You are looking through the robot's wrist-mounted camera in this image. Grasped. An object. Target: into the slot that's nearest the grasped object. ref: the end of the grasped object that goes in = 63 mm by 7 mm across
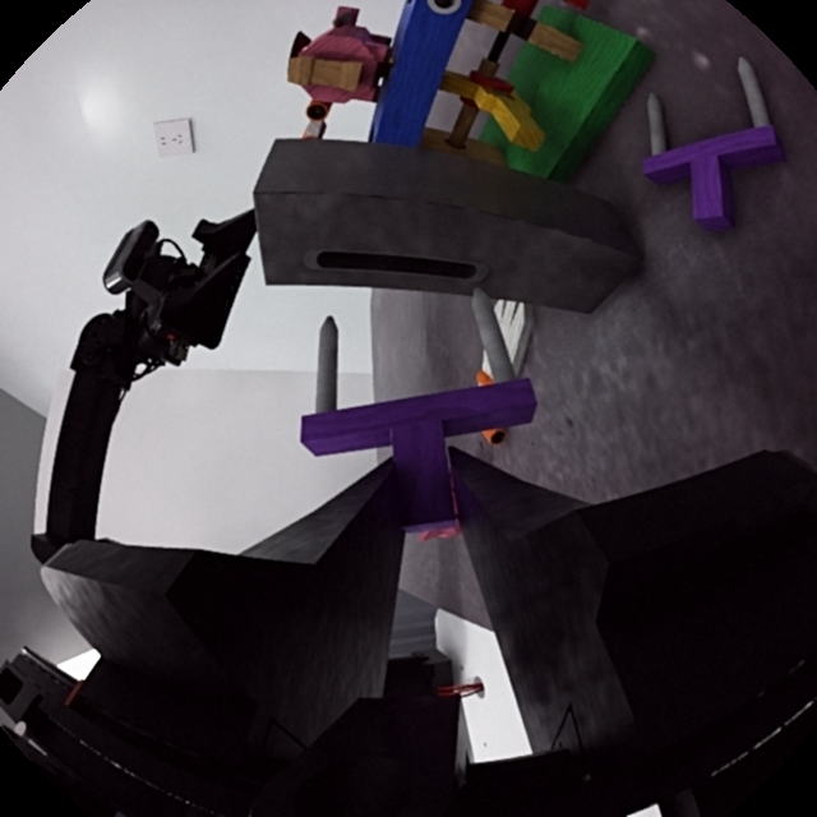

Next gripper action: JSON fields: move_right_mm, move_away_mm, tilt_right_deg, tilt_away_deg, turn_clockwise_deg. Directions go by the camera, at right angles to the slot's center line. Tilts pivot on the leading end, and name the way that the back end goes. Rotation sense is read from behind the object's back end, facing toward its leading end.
{"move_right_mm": 0.3, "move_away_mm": -0.7, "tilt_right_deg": -1, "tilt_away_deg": 8, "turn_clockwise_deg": 21}
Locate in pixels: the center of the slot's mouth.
(399, 264)
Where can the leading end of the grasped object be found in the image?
(402, 302)
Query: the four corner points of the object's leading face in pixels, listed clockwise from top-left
(324, 315), (482, 285), (482, 292), (327, 321)
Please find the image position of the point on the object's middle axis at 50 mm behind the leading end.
(417, 424)
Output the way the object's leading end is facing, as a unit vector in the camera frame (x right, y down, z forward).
[-0.10, -0.87, 0.48]
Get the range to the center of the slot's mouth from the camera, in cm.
14.5 cm
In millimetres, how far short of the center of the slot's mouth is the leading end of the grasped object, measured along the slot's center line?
19.2 mm
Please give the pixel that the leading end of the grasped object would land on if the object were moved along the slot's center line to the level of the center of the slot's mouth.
(399, 265)
